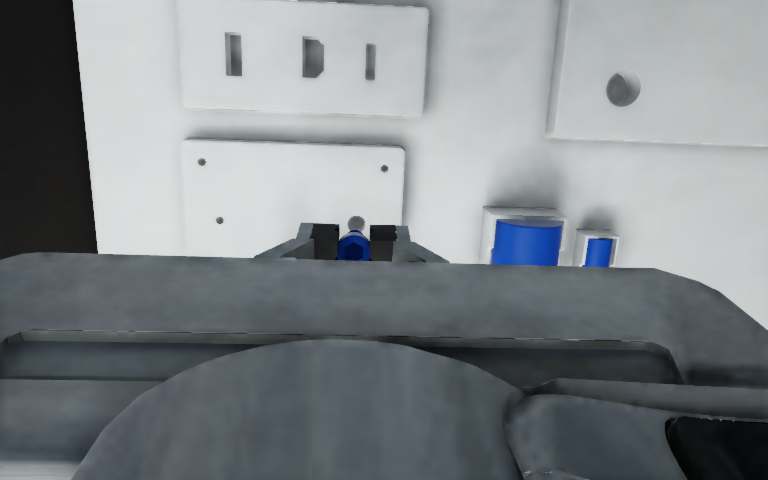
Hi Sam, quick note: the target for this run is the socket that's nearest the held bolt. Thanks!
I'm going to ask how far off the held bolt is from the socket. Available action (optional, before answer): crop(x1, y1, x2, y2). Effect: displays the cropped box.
crop(300, 190, 400, 290)
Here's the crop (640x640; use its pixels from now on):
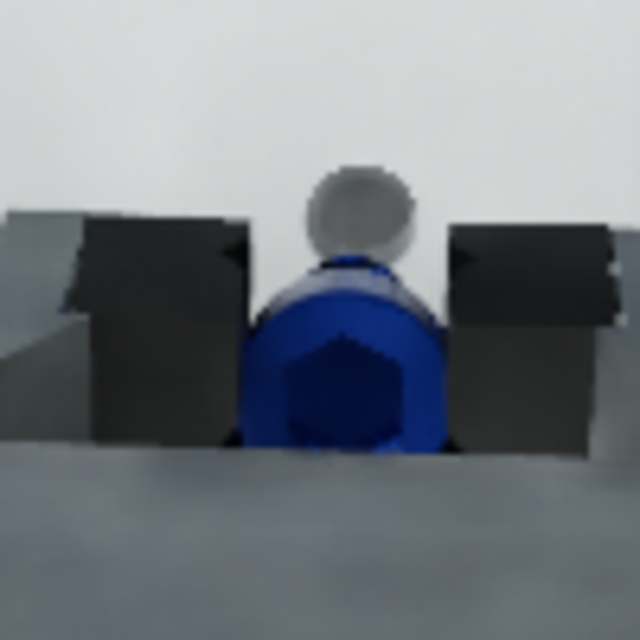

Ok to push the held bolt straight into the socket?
Not yet. Swing the held bolt's back end 4 degrees toward the bottom of the picture, pivoting on its leading end. Shift the held bolt 4 mm toward the bottom of the picture. Then push it straight in.

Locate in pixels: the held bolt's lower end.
(351, 315)

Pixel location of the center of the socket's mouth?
(361, 220)

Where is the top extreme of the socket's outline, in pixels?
(360, 165)

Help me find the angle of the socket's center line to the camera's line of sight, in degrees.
12

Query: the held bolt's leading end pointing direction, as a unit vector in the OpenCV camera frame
[-0.04, -0.17, 0.98]

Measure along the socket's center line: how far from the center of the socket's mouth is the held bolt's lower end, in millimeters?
Hard to tell from nearly end-on: probably 27 to 55 mm. A side view would settle it.

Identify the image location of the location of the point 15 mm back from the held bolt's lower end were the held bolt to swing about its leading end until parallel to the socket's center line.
(348, 374)

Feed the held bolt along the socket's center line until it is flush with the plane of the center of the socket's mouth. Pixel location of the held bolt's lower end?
(357, 171)

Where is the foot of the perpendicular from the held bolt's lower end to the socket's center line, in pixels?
(355, 374)
